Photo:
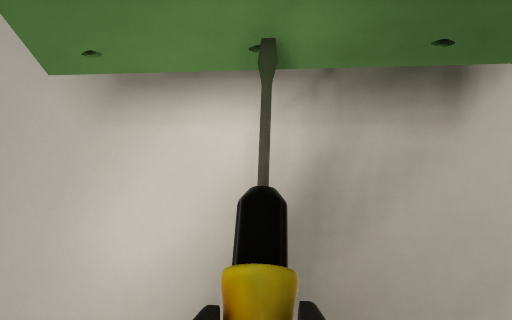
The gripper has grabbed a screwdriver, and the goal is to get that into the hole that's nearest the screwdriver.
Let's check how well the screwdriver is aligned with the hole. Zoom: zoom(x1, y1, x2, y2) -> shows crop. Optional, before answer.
zoom(200, 0, 350, 150)
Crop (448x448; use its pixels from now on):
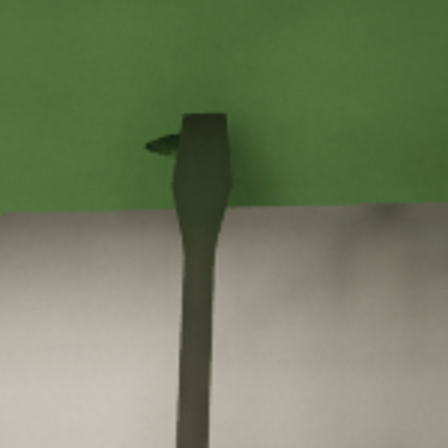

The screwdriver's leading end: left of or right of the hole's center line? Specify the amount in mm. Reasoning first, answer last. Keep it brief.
Leading end at (204, 114), hole at (178, 146)
Gap along the axis ≈ 1.9 mm
Pushed straight in, it lands at (205, 98)
Its miss has a component of 24.2 px right
Scale that way ≈ 10.44 px/mm
Offset = 24.2 / 10.44 = 2.3 mm
=> Right, 2.3 mm

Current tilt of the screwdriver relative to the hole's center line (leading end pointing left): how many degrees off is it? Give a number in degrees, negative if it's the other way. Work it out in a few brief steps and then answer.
Leading end at (204, 114)
30 mm back along its center line: (194, 397)
If it were straight, that would be at (187, 393)
The difference has a component of 7.0 px right
At about 11.81 px/mm, that's 7.0 / 11.81 = 0.6 mm
Its tail end leans asin(0.6 / 30) = 1° that way, so its leading end points left
=> 1

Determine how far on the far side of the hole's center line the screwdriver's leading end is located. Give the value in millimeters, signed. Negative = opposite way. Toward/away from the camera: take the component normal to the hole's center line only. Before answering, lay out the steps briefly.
Leading end at (204, 114), hole at (178, 146)
Gap along the axis ≈ 1.9 mm
Pushed straight in, it lands at (205, 98)
Its miss has a component of 49.6 px closer to the camera
Scale that way ≈ 6.82 px/mm
Offset = 49.6 / 6.82 = 7.3 mm
=> -7.3

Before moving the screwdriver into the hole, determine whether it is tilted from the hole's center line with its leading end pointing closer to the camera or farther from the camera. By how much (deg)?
Closer, 1 degree

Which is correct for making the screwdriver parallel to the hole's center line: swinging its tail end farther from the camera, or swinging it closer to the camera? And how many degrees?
Closer, 1 degree
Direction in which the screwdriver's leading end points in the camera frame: [0.04, -0.90, 0.43]
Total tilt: 2 degrees
